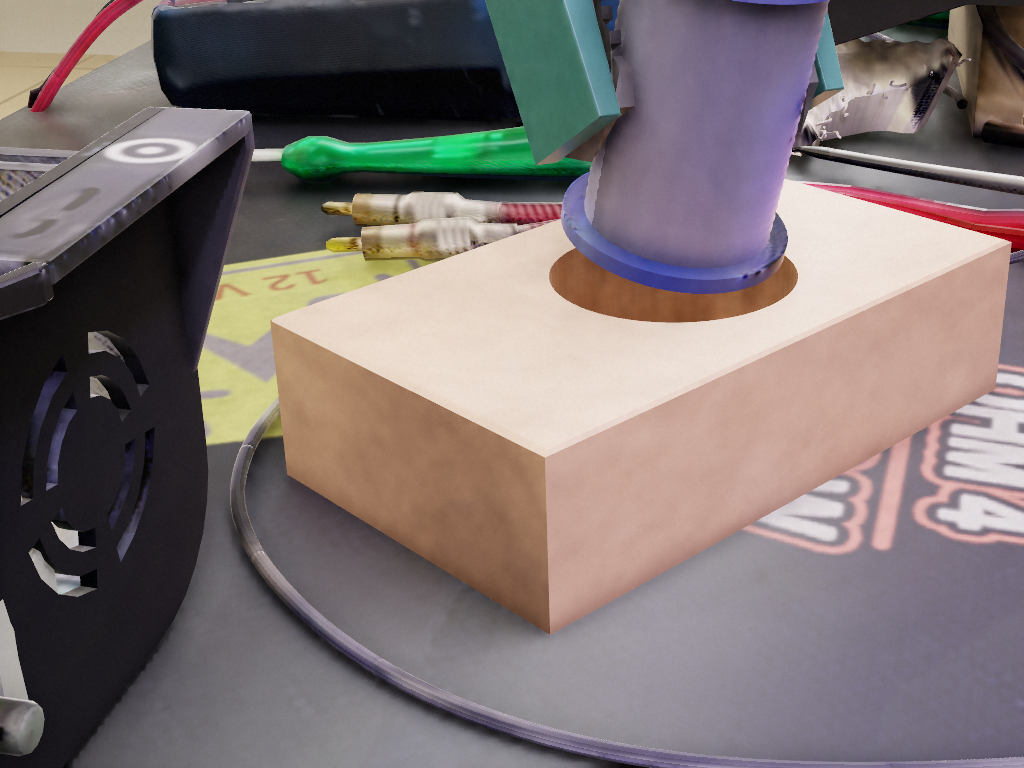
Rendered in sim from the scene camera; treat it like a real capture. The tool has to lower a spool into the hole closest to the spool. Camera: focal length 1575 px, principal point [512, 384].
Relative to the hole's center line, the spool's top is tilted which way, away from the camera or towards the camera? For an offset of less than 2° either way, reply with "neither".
Towards
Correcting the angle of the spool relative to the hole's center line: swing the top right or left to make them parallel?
Left
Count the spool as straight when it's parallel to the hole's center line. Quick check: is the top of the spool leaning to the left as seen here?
No.
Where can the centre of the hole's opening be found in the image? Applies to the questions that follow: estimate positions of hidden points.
[672, 272]
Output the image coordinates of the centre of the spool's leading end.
[672, 229]
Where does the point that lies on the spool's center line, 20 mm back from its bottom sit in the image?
[695, 126]
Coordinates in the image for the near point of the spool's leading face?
[668, 290]
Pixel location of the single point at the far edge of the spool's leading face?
[676, 175]
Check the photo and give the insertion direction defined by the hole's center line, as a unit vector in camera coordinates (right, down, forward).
[0.03, 0.90, 0.44]
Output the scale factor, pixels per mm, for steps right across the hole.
5.7
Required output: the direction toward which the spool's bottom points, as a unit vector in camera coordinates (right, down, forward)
[-0.13, 0.79, 0.59]
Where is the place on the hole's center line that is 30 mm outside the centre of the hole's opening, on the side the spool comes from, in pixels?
[673, 105]
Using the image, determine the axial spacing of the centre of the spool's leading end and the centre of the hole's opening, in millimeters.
8
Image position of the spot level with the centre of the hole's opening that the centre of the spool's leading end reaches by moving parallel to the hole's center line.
[672, 273]
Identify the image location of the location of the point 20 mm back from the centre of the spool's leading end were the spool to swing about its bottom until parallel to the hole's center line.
[673, 117]
